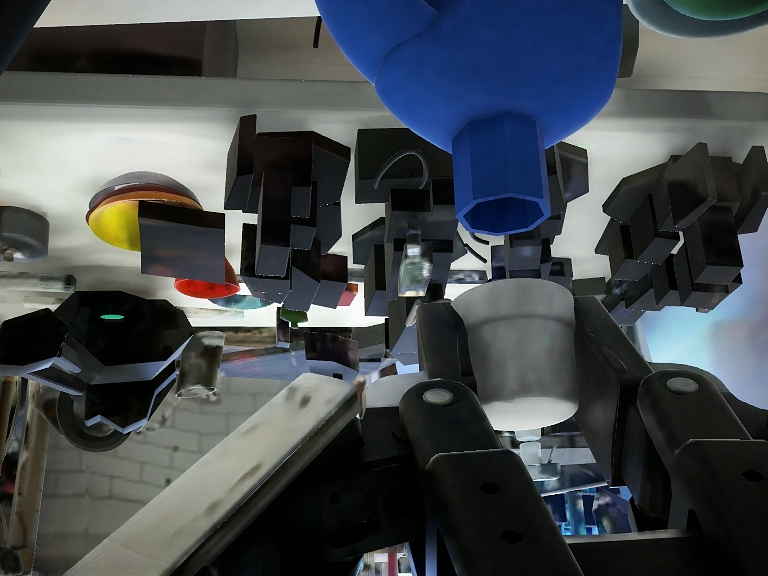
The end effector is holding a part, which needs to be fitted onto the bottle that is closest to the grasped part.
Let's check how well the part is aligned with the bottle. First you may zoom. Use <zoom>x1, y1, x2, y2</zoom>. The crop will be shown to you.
<zoom>310, 140, 620, 450</zoom>
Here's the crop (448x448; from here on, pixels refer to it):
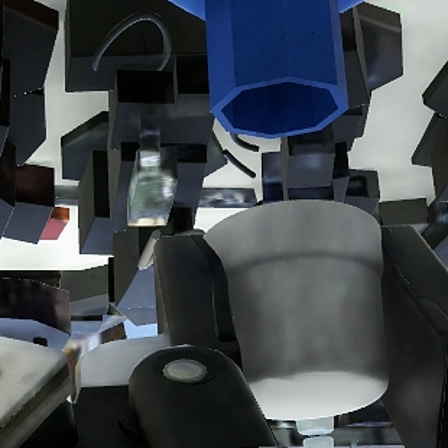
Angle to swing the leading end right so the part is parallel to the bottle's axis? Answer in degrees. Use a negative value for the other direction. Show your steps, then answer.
Leading end at (288, 240)
20 mm back along its center line: (304, 376)
If it were straight, that would be at (299, 380)
The difference has a component of 5.4 px right
At about 7.58 px/mm, that's 5.4 / 7.58 = 0.7 mm
Its rear end leans asin(0.7 / 20) = 2° that way, so its leading end points left
Answer: 2
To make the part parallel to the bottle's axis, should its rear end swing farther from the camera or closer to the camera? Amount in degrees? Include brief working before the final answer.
If it were straight, the part would be seen about 70° from end-on
It's seen about 65° from end-on
Its rear end leans 70 - 65 = 5° closer to the camera, so its leading end points farther from the camera
Answer: 5 deg farther
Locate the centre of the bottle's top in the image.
(279, 109)
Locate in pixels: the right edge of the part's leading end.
(380, 231)
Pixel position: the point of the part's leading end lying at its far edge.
(292, 276)
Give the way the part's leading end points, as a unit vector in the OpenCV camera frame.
[-0.04, -0.89, 0.46]
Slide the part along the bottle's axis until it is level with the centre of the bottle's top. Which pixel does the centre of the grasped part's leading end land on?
(278, 109)
